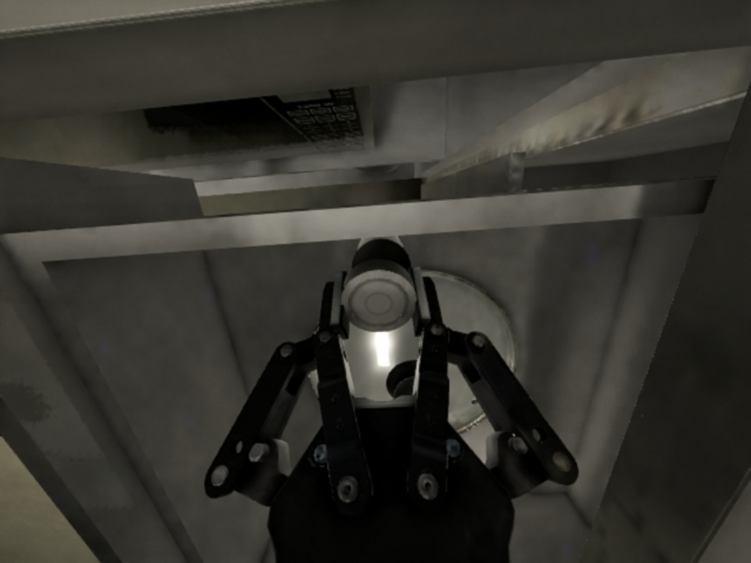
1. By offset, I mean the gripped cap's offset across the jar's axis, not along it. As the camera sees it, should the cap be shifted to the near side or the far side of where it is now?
the near side
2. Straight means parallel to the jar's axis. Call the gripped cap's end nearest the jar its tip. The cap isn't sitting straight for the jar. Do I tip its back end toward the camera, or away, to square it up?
Toward
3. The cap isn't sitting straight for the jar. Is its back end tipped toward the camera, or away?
Away
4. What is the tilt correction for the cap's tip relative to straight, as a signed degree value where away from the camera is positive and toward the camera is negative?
+12.1°
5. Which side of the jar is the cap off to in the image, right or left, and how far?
Left, 2.2 mm
